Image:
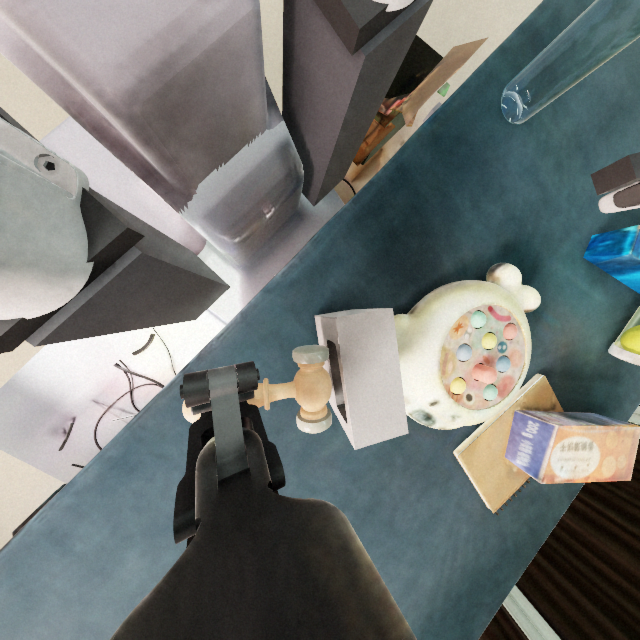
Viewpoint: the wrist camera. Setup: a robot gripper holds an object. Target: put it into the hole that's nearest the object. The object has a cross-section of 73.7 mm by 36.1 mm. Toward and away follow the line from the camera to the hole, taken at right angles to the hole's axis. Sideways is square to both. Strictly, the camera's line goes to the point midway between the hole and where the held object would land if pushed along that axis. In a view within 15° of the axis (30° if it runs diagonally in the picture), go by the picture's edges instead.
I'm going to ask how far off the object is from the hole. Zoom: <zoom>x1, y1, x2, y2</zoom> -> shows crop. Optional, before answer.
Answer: <zoom>140, 270, 390, 520</zoom>
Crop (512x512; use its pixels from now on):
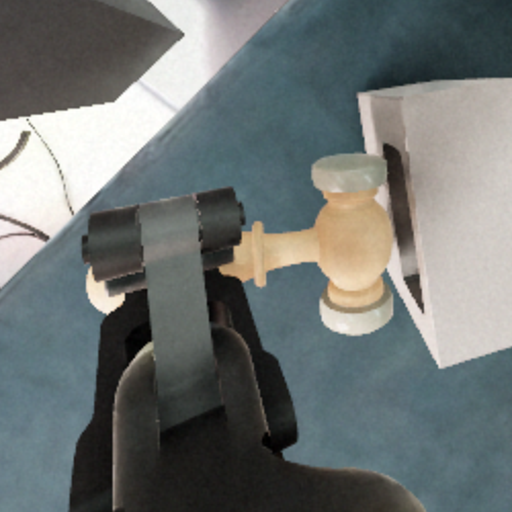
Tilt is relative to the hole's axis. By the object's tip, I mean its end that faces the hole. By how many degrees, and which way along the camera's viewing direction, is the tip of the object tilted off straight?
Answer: 6° away from the camera
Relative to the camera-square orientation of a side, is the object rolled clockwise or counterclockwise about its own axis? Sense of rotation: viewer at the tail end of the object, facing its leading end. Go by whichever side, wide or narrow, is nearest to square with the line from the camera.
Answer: clockwise
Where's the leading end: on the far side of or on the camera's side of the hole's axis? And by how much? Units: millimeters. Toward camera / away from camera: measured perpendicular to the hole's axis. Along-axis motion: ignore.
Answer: Hard to tell from this view: somewhere between 12.0 mm to the camera's side and 7.0 mm to the far side. A closer look or another angle would help.
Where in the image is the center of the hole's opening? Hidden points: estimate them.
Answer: [401, 222]
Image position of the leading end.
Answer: [390, 231]
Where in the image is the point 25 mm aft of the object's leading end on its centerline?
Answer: [338, 240]
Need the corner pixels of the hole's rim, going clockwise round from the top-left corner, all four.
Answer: [381, 139], [401, 151], [426, 321], [402, 279]
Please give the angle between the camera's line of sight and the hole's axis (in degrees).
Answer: 78
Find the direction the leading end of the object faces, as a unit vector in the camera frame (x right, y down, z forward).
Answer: [0.96, -0.07, 0.27]
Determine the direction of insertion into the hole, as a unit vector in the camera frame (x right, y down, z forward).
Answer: [0.97, -0.16, 0.19]
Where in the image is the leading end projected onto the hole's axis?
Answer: [389, 225]
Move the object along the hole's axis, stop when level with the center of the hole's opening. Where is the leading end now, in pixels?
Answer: [402, 228]
